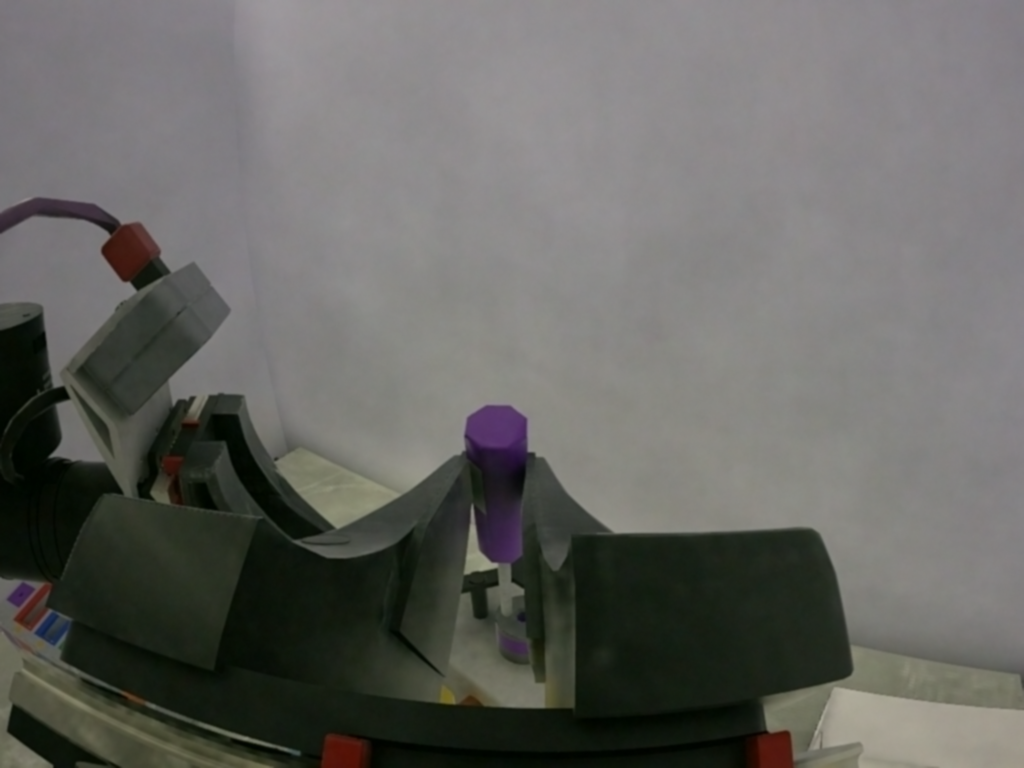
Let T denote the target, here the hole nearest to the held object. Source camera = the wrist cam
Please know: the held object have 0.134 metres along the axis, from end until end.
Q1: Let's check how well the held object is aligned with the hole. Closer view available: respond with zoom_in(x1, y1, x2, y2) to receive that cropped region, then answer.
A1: zoom_in(470, 550, 570, 650)
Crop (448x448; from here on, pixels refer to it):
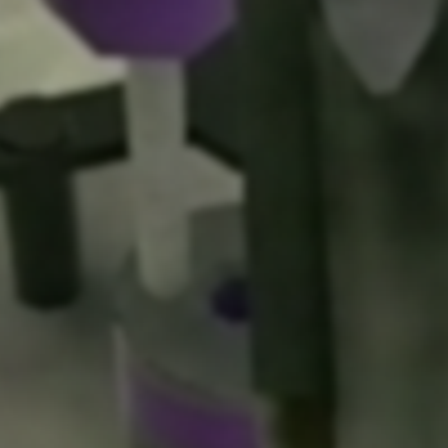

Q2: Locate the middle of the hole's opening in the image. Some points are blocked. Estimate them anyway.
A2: [242, 292]

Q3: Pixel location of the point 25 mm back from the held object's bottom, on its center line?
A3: [160, 196]

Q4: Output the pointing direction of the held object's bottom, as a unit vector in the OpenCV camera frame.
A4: [0.01, 0.75, 0.67]

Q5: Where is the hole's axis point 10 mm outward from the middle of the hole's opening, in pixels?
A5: [241, 234]

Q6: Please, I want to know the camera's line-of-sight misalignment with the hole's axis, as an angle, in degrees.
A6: 39

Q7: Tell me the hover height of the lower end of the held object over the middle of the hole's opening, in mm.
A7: 2.2

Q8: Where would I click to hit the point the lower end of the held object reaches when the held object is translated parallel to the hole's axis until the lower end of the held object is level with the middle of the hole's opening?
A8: [166, 300]

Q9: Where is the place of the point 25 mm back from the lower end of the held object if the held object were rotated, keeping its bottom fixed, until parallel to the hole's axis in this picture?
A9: [159, 133]

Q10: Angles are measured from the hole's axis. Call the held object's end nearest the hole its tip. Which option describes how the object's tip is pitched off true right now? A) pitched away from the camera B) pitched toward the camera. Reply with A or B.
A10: A

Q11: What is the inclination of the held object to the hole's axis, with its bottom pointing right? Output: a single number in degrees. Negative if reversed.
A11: 0

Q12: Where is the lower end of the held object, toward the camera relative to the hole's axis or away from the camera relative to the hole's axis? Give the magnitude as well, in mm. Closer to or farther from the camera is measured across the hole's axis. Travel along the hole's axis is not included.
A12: 0.8 mm toward

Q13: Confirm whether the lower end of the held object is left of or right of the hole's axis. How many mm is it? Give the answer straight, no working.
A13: 8.2 mm left

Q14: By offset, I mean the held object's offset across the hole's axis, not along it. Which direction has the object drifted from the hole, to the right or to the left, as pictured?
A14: It has drifted to the left.

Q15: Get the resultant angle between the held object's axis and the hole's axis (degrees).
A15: 18
